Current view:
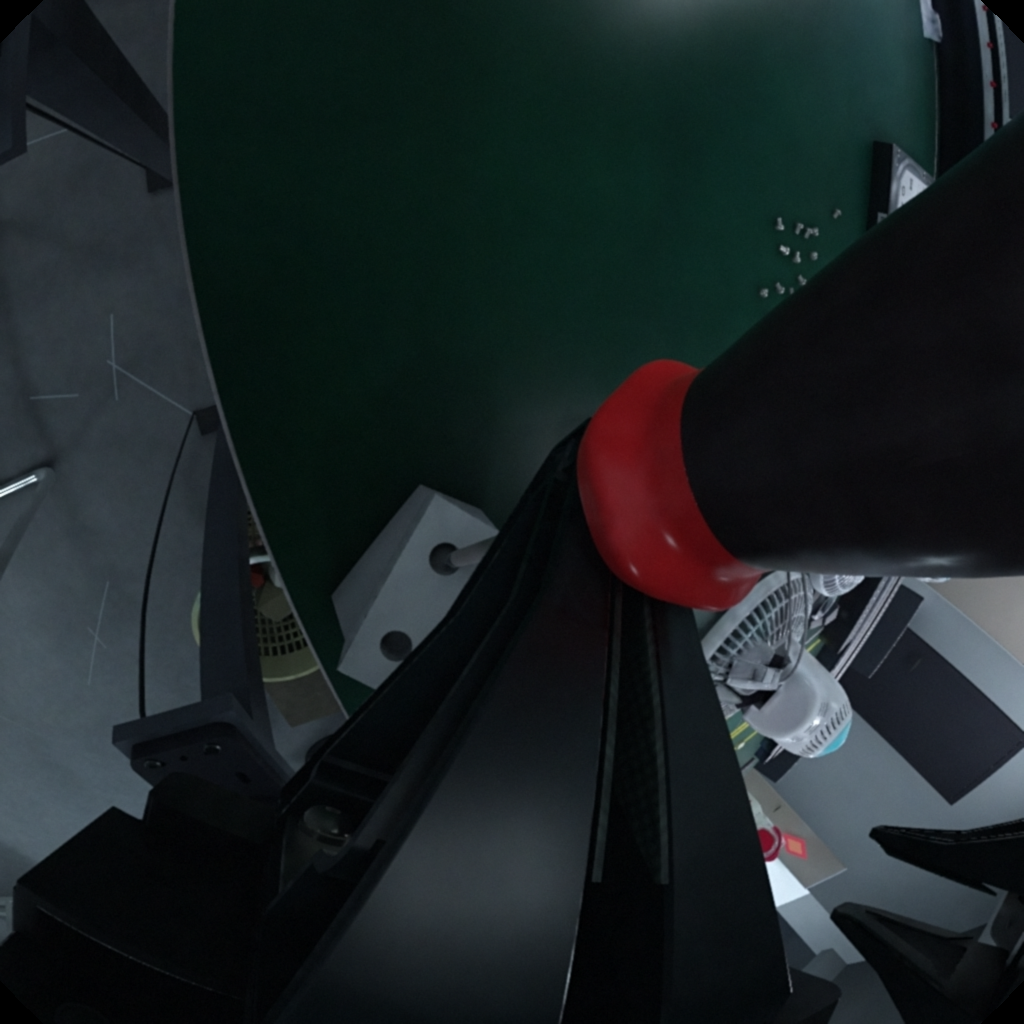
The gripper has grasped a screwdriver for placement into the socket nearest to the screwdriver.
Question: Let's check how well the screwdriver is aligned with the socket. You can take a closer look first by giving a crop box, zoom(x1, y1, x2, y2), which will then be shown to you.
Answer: zoom(390, 510, 490, 610)
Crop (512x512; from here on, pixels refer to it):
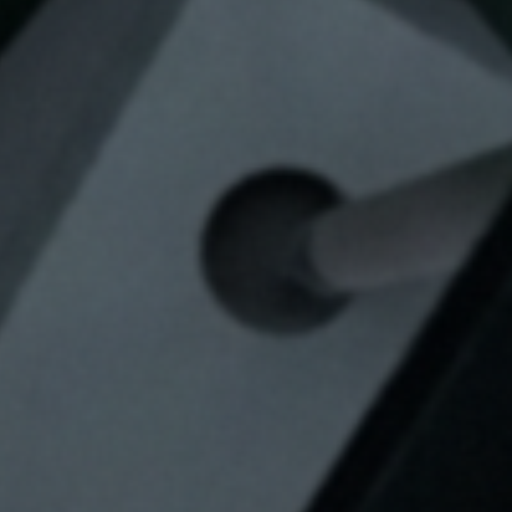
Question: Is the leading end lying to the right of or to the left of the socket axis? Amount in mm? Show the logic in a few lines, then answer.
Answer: Leading end at (293, 264), socket at (284, 251)
Gap along the axis ≈ 2.3 mm
Pushed straight in, it lands at (289, 260)
Its miss has a component of 4.2 px to the right
Scale that way ≈ 15.74 px/mm
Offset = 4.2 / 15.74 = 0.3 mm
Answer: right, 0.3 mm
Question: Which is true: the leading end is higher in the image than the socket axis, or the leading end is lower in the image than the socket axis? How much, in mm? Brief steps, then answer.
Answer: Leading end at (293, 264), socket at (284, 251)
Gap along the axis ≈ 2.3 mm
Pushed straight in, it lands at (289, 260)
Its miss has a component of 8.8 px toward the bottom of the picture
Scale that way ≈ 15.76 px/mm
Offset = 8.8 / 15.76 = 0.6 mm
Answer: lower, 0.6 mm
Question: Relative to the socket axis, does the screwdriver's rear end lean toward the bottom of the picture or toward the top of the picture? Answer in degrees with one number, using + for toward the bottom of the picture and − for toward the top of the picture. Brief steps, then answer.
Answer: Leading end at (293, 264)
30 mm back along its center line: (435, 218)
If it were straight, that would be at (365, 338)
The difference has a component of 116.5 px toward the top of the picture
At about 19.71 px/mm, that's 116.5 / 19.71 = 5.9 mm
Its rear end leans asin(5.9 / 30) = 11° that way, so its leading end points toward the bottom of the picture
Answer: -11
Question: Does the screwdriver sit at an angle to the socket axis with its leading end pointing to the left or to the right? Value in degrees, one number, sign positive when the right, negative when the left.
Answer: -7
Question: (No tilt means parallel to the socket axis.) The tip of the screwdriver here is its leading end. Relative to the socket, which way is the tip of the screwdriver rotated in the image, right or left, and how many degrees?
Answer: Left, 7 degrees
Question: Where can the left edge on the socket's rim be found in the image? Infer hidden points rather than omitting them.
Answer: (199, 253)
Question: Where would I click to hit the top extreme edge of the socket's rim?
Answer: (283, 165)
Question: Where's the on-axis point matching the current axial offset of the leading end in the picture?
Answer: (289, 255)
